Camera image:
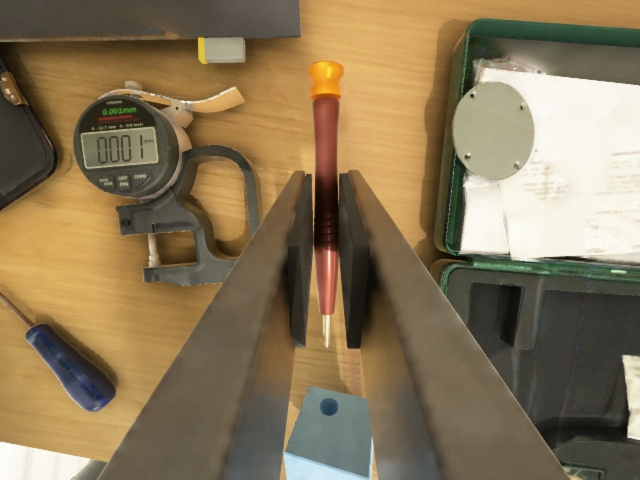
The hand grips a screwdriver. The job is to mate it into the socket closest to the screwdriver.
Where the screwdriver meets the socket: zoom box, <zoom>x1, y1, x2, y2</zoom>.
<zoom>290, 260, 450, 420</zoom>
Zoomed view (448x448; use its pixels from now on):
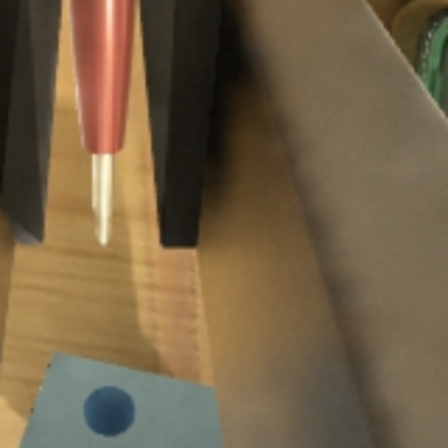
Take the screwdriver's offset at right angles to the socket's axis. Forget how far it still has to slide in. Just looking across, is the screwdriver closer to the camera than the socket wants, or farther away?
farther away
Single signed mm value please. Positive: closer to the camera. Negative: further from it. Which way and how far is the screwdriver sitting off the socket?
-3.1
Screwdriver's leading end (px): (104, 247)
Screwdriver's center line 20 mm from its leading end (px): (103, 139)
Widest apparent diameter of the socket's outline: 52 px
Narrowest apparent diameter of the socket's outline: 49 px
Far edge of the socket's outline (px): (108, 386)
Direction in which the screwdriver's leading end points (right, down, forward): [0.01, 0.96, 0.29]
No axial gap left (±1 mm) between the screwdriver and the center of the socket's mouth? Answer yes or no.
No
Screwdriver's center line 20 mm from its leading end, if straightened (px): (100, 141)
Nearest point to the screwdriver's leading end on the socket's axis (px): (104, 262)
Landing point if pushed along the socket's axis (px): (108, 393)
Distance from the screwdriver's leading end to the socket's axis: 3.1 mm
